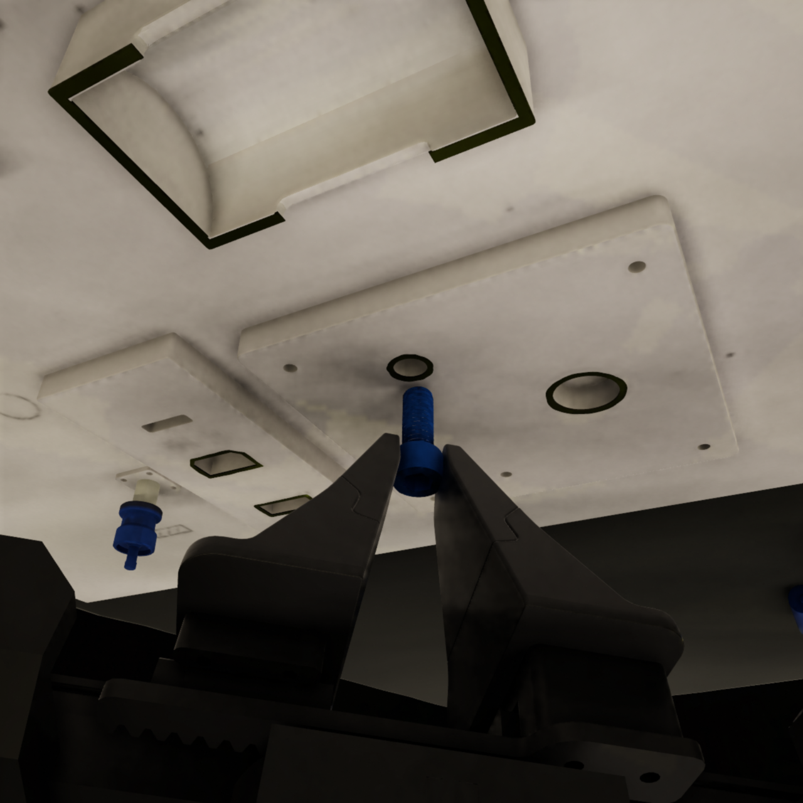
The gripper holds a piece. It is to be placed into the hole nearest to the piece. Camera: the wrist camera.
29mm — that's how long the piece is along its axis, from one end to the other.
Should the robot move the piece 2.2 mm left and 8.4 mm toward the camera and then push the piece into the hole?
Not yet. Swing the piece's back end 10.8 deg away from the camera, pivoting on its leading end. Then make that move, and push it straight in.

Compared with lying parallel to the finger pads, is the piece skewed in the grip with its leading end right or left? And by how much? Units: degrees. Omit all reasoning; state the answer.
Left, 3.7 deg
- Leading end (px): (418, 396)
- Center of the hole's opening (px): (410, 368)
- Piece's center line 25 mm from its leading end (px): (417, 470)
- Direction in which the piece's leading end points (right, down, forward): [0.02, -0.73, 0.68]
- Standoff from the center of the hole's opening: 3.5 mm
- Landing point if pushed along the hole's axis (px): (418, 386)
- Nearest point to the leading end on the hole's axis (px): (410, 379)
